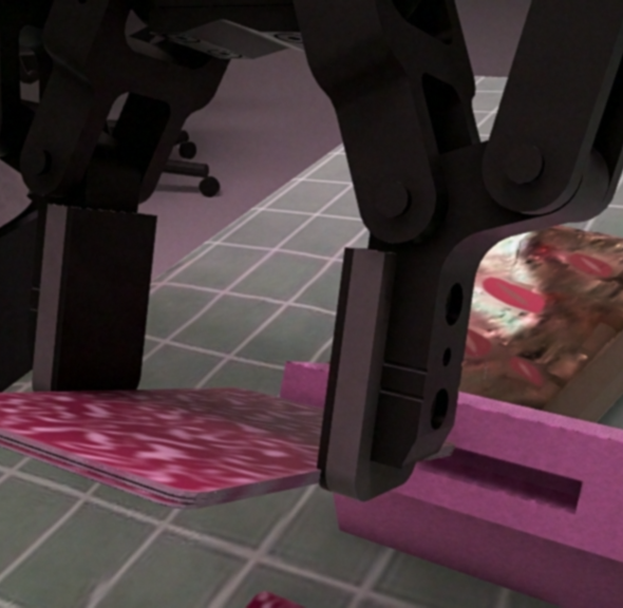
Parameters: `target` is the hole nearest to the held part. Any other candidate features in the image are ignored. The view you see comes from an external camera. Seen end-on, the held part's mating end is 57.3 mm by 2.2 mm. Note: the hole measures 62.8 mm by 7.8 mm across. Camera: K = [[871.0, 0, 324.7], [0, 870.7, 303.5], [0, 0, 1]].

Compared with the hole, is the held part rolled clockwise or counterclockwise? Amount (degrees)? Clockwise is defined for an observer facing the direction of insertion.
0.5° counterclockwise
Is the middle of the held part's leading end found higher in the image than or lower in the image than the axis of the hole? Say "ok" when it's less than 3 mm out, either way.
higher
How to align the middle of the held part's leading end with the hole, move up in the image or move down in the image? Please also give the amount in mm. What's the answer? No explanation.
13.1 mm down
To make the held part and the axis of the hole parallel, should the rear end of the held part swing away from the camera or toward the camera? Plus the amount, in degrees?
0.3° away
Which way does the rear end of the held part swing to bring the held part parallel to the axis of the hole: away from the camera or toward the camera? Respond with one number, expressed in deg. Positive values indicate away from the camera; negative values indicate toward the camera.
0.3
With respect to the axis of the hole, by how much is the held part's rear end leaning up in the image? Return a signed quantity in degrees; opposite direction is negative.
-1.1
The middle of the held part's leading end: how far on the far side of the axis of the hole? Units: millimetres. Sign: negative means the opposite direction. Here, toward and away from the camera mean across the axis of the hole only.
11.5
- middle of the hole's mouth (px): [452, 462]
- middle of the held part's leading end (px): [340, 418]
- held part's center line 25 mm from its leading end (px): [278, 423]
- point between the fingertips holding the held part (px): [214, 422]
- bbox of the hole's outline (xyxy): [340, 417, 582, 514]
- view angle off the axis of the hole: 22.6°
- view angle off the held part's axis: 29.1°
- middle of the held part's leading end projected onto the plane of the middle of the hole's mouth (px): [403, 414]
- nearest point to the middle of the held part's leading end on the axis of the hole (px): [394, 473]
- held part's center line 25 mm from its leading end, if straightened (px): [278, 421]
